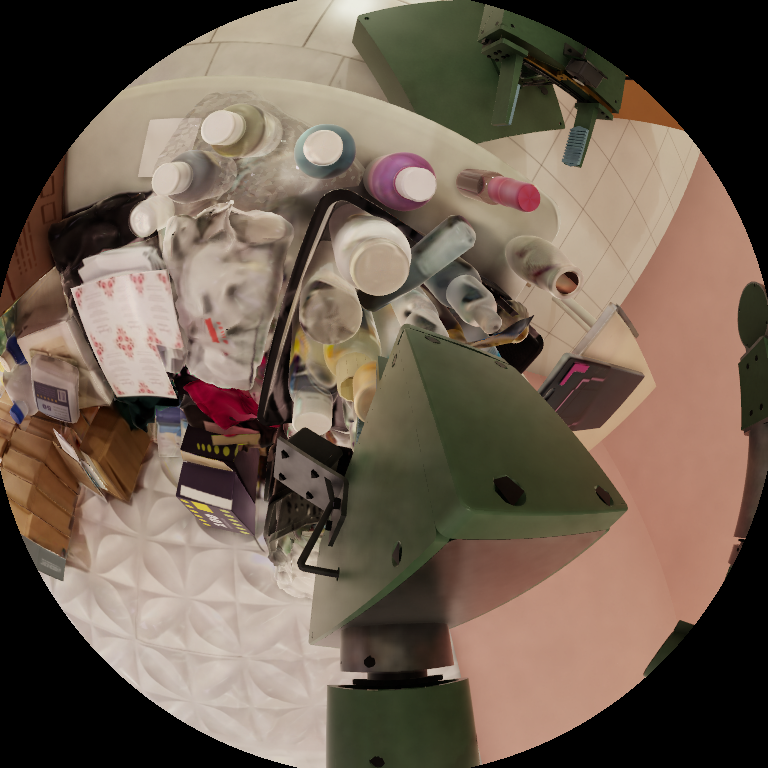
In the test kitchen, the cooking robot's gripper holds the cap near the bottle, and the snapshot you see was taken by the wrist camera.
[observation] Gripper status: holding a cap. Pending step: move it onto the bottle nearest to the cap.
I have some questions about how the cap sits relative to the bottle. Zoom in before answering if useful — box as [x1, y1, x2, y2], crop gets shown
[310, 280, 460, 430]
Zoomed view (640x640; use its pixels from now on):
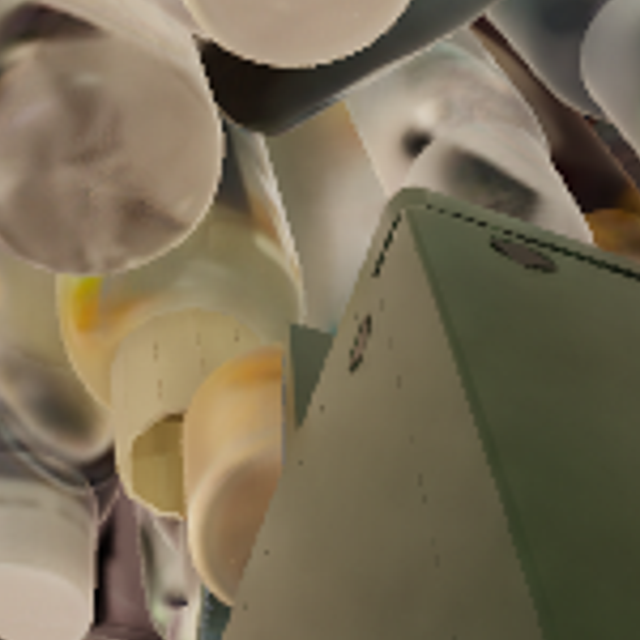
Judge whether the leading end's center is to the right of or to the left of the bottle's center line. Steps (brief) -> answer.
Leading end at (288, 435), bottle at (202, 464)
Gap along the axis ≈ 8.4 mm
Pushed straight on, it lands at (281, 405)
Its miss has a component of 88.1 px to the right
Scale that way ≈ 5.14 px/mm
Offset = 88.1 / 5.14 = 17.1 mm
Answer: Right
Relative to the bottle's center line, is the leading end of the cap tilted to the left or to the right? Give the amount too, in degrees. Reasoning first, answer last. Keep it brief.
Leading end at (288, 435)
10 mm back along its center line: (294, 463)
If it were straight, that would be at (296, 474)
The difference has a component of 1.1 px to the left
At about 5.57 px/mm, that's 1.1 / 5.57 = 0.2 mm
Its rear end leans asin(0.2 / 10) = 1° that way, so its leading end points to the right
Answer: 1° right
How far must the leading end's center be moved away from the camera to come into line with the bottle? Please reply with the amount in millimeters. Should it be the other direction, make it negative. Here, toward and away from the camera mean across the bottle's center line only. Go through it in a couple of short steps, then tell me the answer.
Leading end at (288, 435), bottle at (202, 464)
Gap along the axis ≈ 8.4 mm
Pushed straight on, it lands at (281, 405)
Its miss has a component of 43.9 px nearer to the camera
Scale that way ≈ 3.63 px/mm
Offset = 43.9 / 3.63 = 12.1 mm
Answer: 12.1
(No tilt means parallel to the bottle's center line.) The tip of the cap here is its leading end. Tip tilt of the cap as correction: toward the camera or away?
As correction, the tip should be tilted 15° toward the camera.
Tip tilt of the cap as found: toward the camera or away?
As found, the tip is tilted 15° away from the camera.
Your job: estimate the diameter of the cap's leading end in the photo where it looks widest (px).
212
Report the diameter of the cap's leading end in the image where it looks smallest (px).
181
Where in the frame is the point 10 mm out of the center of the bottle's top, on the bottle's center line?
(208, 501)
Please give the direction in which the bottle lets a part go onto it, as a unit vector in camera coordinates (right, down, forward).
[-0.17, -0.70, 0.69]
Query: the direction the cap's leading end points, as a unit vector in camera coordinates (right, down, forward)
[-0.13, -0.51, 0.85]
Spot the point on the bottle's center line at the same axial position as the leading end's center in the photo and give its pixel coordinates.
(207, 495)
